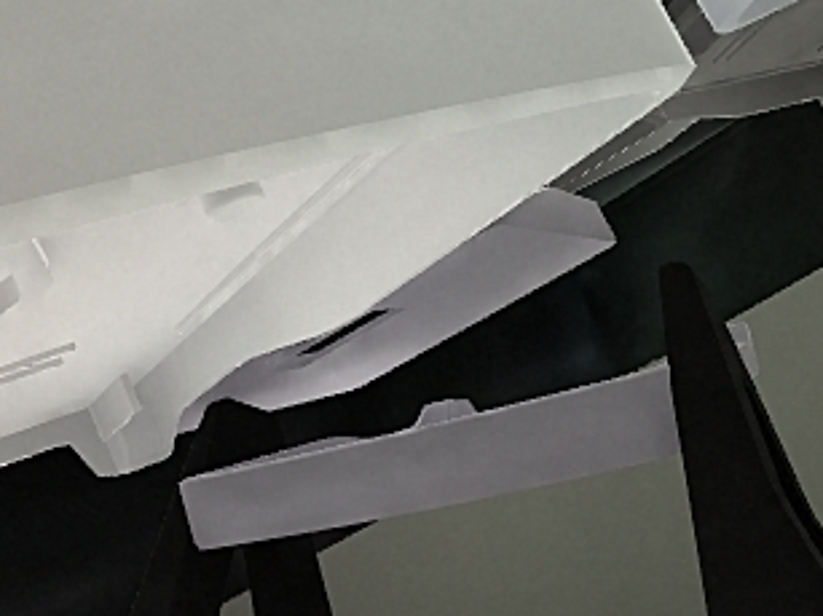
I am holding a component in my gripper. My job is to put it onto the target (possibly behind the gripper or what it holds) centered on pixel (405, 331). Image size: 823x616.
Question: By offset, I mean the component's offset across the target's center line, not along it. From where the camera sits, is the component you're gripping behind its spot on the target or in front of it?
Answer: In front

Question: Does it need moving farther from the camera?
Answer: Yes.

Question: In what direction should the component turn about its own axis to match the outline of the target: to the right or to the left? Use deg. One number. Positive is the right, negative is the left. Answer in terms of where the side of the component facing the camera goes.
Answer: 3

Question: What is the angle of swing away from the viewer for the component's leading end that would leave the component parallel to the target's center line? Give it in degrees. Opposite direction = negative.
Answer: 3

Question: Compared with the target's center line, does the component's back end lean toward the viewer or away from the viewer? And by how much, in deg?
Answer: away, 3°

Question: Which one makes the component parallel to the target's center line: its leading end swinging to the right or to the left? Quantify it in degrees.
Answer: left, 13°
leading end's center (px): x=508, y=390
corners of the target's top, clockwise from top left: x=107, y=451, x=500, y=221, x=622, y=241, x=355, y=389
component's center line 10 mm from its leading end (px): x=525, y=452
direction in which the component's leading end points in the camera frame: [-0.26, -0.96, 0.12]
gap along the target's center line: 17 mm
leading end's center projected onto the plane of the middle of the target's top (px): x=457, y=291
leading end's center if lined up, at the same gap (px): x=452, y=421
